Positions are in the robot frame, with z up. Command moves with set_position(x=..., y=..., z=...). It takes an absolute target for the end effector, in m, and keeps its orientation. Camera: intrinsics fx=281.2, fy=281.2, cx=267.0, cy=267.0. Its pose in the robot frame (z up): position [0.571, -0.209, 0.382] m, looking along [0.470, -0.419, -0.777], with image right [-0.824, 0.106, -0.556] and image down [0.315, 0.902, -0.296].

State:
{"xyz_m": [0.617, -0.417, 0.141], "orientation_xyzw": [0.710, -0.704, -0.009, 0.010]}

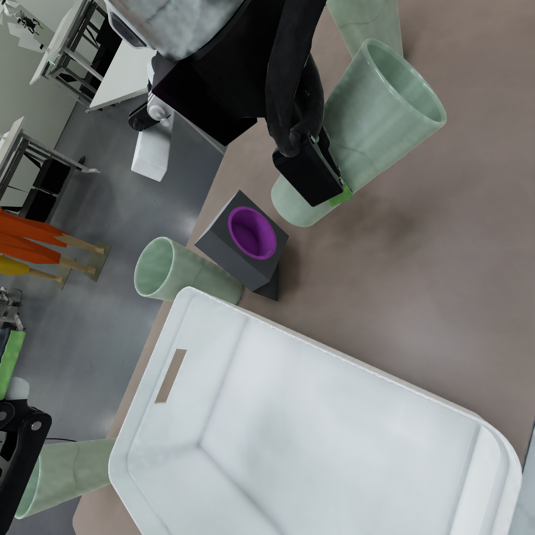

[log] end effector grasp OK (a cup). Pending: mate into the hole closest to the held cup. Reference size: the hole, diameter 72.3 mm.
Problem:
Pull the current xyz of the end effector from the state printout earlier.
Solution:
[0.617, -0.417, 0.141]
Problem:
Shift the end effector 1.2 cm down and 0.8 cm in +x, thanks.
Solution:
set_position(x=0.625, y=-0.417, z=0.129)
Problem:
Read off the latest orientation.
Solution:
[0.710, -0.704, -0.009, 0.010]
